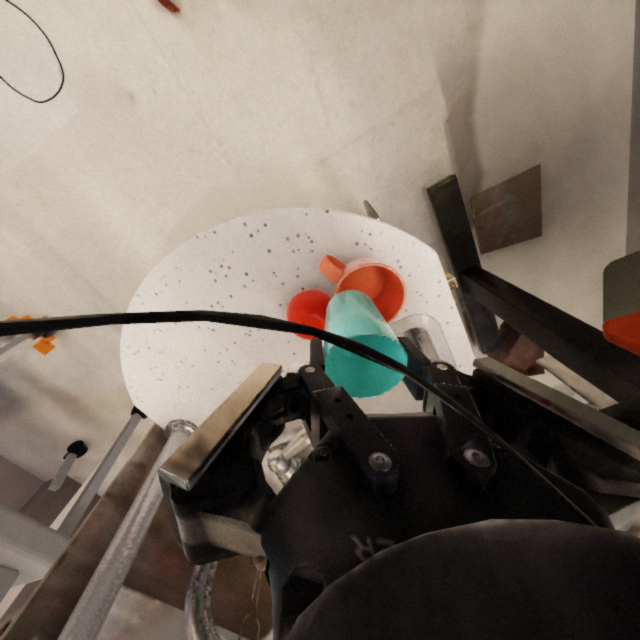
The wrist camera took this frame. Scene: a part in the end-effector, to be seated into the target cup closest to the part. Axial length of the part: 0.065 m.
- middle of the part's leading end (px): (350, 310)
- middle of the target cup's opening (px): (369, 298)
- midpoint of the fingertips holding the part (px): (357, 347)
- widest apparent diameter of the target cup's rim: 69 px
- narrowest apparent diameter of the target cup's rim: 60 px
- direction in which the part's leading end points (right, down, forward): [-0.02, -0.53, 0.85]
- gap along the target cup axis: 11.1 mm
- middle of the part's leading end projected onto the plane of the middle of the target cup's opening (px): (348, 304)
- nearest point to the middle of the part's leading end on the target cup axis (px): (372, 304)
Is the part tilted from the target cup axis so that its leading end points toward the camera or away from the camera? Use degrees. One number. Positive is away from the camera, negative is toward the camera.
-4
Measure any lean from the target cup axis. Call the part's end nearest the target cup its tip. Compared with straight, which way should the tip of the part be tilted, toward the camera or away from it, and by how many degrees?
Away from the camera, 4°
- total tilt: 4°
